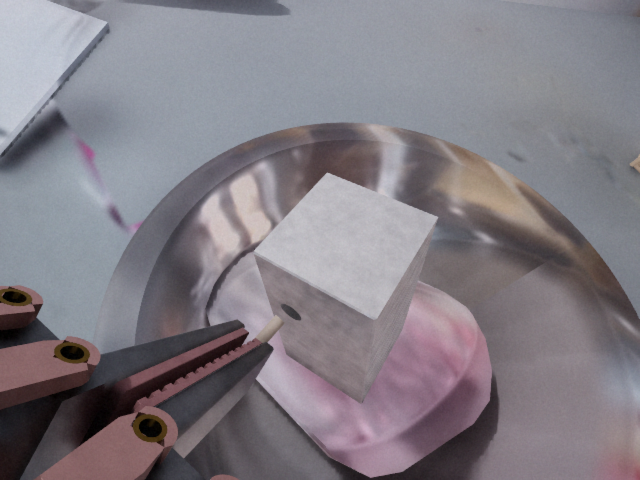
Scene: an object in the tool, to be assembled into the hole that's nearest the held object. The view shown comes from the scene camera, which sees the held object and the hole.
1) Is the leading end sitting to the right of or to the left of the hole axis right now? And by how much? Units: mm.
1.6 mm left
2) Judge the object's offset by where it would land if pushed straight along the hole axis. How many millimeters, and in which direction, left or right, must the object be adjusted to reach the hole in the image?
1.6 mm, right
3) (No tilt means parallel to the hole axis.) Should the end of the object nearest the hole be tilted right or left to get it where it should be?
left
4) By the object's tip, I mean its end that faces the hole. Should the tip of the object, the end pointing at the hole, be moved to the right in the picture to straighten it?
No
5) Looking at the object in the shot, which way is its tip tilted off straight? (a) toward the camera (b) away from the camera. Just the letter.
a
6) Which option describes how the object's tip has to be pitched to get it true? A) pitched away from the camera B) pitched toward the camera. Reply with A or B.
A
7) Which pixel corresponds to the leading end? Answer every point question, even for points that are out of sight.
(280, 318)
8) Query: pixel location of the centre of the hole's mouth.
(290, 312)
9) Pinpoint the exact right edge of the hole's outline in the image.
(300, 320)
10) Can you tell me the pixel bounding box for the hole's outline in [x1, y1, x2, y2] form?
[280, 303, 301, 320]
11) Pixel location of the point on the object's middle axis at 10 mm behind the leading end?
(262, 339)
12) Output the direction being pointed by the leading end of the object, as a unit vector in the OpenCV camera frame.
[0.65, -0.70, 0.28]
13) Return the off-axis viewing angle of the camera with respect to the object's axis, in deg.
87
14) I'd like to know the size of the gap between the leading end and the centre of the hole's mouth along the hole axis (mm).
5.3
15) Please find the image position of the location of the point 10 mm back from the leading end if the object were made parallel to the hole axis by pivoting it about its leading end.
(263, 339)
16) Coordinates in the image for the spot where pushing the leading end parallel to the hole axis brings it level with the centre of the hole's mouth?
(288, 308)
